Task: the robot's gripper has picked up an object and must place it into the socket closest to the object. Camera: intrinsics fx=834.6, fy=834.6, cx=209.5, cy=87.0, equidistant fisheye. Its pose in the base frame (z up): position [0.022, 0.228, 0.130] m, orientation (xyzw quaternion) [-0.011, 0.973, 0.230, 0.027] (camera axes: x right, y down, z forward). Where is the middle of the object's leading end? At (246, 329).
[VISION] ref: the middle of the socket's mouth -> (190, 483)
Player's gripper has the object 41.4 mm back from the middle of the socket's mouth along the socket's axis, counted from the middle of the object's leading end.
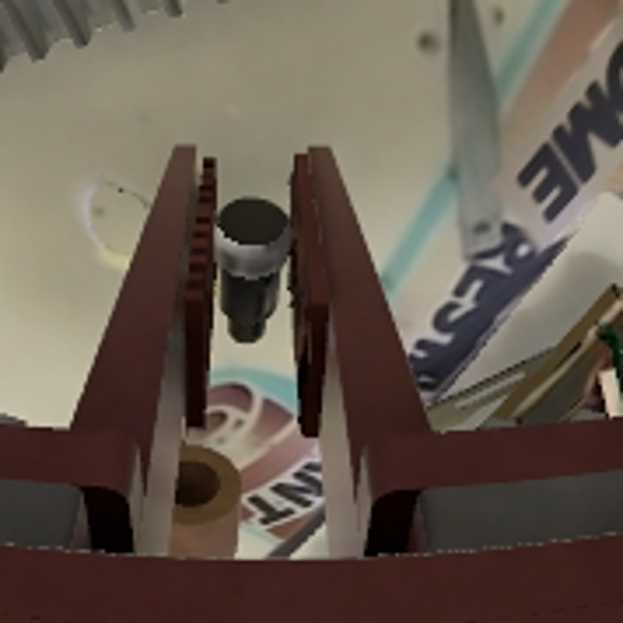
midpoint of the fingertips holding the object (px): (252, 210)
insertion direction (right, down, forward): [-0.01, 0.89, 0.45]
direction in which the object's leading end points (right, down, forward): [0.00, 0.80, 0.60]
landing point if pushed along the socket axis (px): (239, 469)
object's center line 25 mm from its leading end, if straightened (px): (251, 215)
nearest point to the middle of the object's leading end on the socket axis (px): (188, 343)

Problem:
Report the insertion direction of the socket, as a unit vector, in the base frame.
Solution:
[0.00, 1.00, 0.00]

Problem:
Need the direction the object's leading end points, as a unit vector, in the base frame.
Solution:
[0.00, 0.98, -0.18]

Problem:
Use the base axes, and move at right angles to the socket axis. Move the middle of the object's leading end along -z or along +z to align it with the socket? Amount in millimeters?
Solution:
+z, 4 mm

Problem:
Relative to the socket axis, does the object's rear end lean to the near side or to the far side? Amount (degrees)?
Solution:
near side, 10°

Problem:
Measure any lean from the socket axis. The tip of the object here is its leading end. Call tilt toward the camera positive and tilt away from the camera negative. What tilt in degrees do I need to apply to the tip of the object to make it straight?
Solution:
+10°

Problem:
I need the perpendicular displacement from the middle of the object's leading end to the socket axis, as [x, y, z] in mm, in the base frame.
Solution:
[9.9, 0.0, 4.5]

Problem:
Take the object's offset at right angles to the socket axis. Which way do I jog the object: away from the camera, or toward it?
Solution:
toward
